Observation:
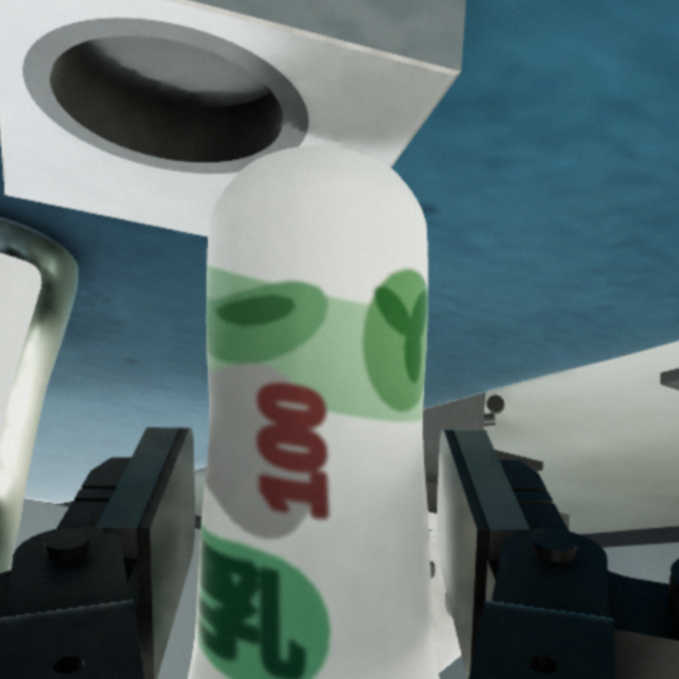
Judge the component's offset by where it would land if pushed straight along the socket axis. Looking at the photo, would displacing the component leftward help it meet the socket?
Yes
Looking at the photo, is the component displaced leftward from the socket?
No
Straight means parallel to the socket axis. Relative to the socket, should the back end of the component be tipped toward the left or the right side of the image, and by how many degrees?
Toward the left side, 6 degrees
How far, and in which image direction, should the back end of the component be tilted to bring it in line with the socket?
6° to the left
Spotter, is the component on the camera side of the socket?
Yes
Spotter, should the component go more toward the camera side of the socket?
No
